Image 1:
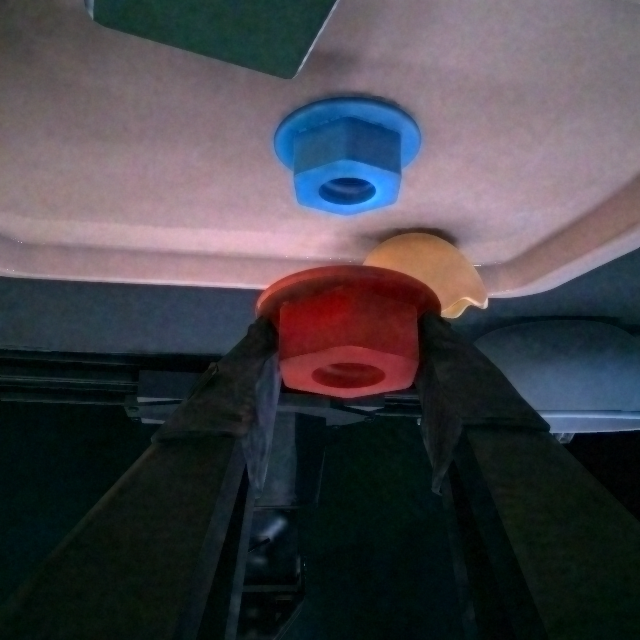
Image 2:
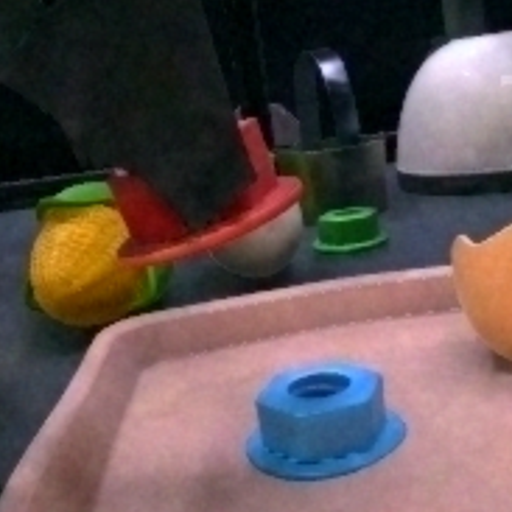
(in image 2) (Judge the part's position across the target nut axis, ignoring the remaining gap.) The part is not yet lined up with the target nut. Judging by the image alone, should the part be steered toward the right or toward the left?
Toward the right

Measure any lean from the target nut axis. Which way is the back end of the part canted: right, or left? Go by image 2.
It's canted left.

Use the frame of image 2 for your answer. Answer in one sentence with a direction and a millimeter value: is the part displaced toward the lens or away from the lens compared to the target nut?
It is displaced 2.1 mm toward the lens.

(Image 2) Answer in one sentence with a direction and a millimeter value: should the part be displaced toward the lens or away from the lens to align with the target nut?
It should be displaced 2.1 mm away from the lens.

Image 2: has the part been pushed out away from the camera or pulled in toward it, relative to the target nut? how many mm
pulled in toward the camera, 2.1 mm
